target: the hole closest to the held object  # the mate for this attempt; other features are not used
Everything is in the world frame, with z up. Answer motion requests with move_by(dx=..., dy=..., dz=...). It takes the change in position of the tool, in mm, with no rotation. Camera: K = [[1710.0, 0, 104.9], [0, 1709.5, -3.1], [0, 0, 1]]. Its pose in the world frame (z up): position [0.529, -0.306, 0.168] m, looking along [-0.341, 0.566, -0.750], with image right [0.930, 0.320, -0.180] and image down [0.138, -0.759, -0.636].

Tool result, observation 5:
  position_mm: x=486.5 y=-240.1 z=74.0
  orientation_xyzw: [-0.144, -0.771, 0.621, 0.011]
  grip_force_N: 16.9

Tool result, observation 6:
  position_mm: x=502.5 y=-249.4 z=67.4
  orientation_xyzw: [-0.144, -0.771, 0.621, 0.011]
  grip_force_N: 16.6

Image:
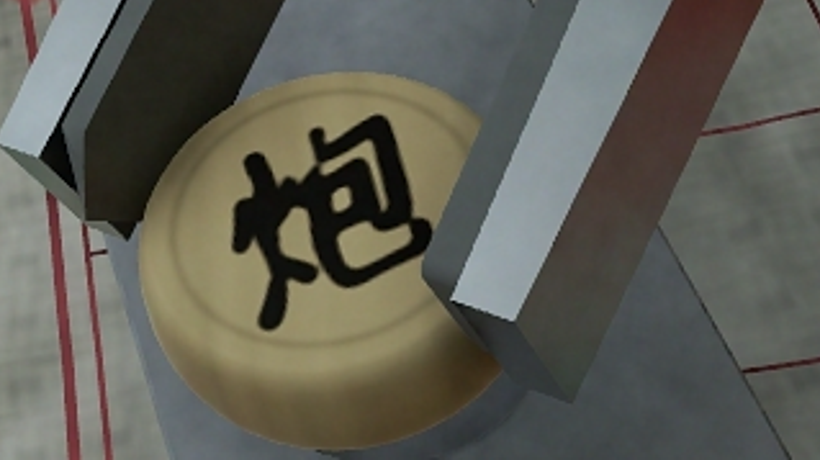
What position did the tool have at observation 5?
x=486.5 y=-240.1 z=74.0

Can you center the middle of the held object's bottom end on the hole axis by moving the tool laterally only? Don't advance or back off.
move_by(dx=-2.4, dy=13.3, dz=0.0)

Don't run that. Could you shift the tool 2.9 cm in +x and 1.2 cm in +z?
move_by(dx=29.0, dy=0.0, dz=12.0)

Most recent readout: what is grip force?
16.6 N
